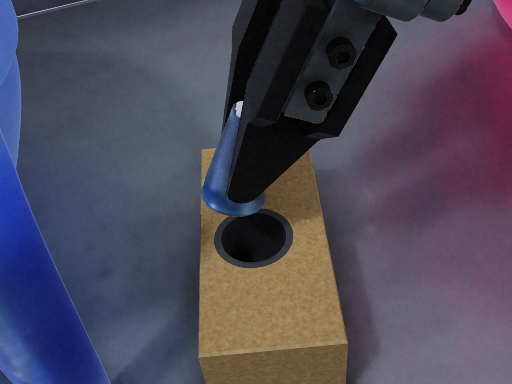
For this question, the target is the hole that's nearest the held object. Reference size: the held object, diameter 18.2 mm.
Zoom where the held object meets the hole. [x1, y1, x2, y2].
[150, 140, 340, 330]
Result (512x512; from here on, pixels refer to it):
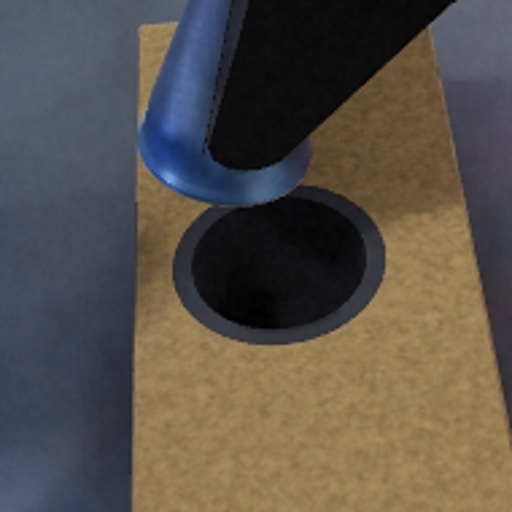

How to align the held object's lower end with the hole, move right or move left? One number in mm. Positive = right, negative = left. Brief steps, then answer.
Leading end at (224, 145), hole at (278, 260)
Gap along the axis ≈ 16.8 mm
Pushed straight in, it lands at (240, 253)
Its miss has a component of 36.7 px left
Scale that way ≈ 9.0 px/mm
Offset = 36.7 / 9.0 = 4.1 mm
Final answer: 4.1

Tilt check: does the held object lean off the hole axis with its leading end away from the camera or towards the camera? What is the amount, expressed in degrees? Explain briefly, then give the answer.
Leading end at (224, 145)
10 mm back along its center line: (236, 71)
If it were straight, that would be at (213, 73)
The difference has a component of 0.8 px away from the camera
At about 6.6 px/mm, that's 0.8 / 6.6 = 0.1 mm
Its back end leans asin(0.1 / 10) = 1° that way, so its leading end points towards the camera
Final answer: towards, 1 degree

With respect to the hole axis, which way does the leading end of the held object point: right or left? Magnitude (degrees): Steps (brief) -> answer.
Leading end at (224, 145)
10 mm back along its center line: (236, 71)
If it were straight, that would be at (213, 73)
The difference has a component of 22.6 px right
At about 10.04 px/mm, that's 22.6 / 10.04 = 2.3 mm
Its back end leans asin(2.3 / 10) = 13° that way, so its leading end points left
Final answer: left, 13 degrees

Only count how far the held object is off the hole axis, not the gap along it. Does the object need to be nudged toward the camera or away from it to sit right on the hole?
Toward it
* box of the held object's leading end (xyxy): [137, 89, 311, 207]
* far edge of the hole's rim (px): (269, 198)
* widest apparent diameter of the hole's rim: 175 px
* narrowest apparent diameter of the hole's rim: 131 px
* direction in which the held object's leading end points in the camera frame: [-0.14, 0.74, 0.66]
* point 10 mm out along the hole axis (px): (271, 198)
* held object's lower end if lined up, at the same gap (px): (265, 152)
